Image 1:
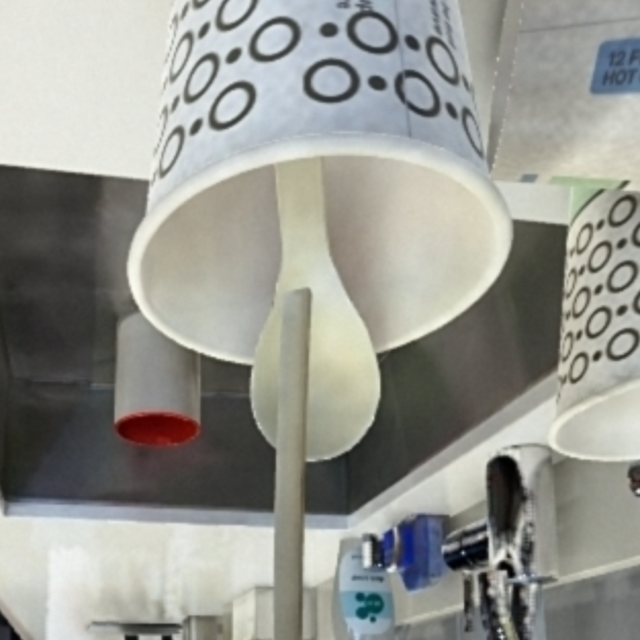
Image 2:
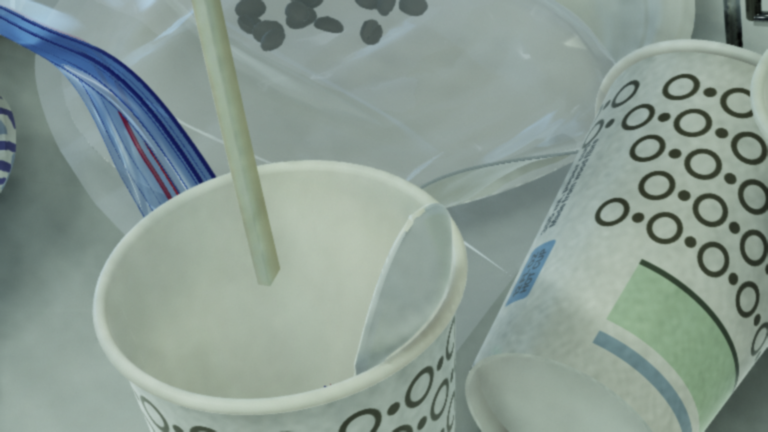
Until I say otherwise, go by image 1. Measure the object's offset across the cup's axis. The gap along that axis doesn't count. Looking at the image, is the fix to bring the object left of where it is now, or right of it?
The fix is to bring it right.
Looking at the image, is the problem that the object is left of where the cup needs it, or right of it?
It's left of it.
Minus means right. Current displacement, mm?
3.4 mm
